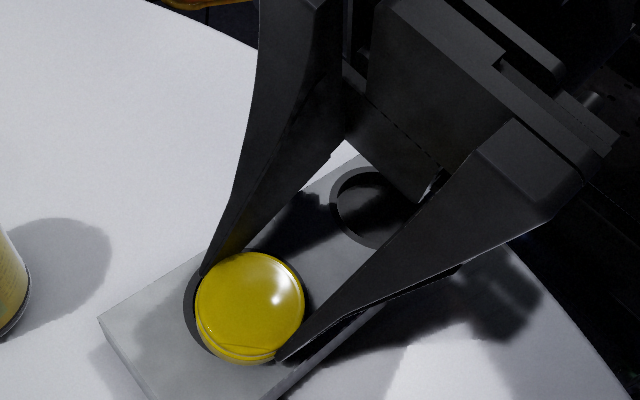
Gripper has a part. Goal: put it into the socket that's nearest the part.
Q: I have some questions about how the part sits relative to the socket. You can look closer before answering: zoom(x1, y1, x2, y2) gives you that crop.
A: zoom(120, 190, 330, 400)
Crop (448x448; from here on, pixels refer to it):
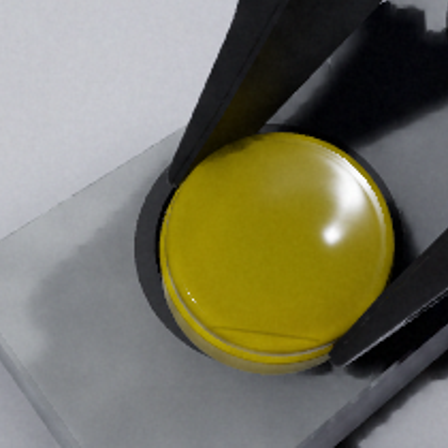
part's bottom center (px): [273, 262]
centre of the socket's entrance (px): [271, 237]
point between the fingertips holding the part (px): [257, 275]
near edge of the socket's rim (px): [260, 349]
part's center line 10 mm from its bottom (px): [279, 245]
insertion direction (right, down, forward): [-0.15, 0.60, 0.79]
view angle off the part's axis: 18 deg
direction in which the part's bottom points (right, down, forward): [-0.22, 0.49, 0.85]
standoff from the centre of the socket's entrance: 4 mm
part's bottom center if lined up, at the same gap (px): [272, 228]
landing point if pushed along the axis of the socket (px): [272, 271]

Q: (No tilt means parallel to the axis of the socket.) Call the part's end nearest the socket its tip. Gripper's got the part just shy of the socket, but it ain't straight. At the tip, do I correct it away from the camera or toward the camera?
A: Toward

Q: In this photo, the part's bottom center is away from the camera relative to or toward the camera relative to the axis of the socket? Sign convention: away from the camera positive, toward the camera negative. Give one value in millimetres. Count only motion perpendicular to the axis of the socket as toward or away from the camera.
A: -7

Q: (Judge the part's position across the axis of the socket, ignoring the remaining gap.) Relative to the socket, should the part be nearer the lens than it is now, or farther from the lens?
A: Farther

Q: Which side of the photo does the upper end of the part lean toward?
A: The right.

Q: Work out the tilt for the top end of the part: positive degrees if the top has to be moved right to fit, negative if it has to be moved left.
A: -4°
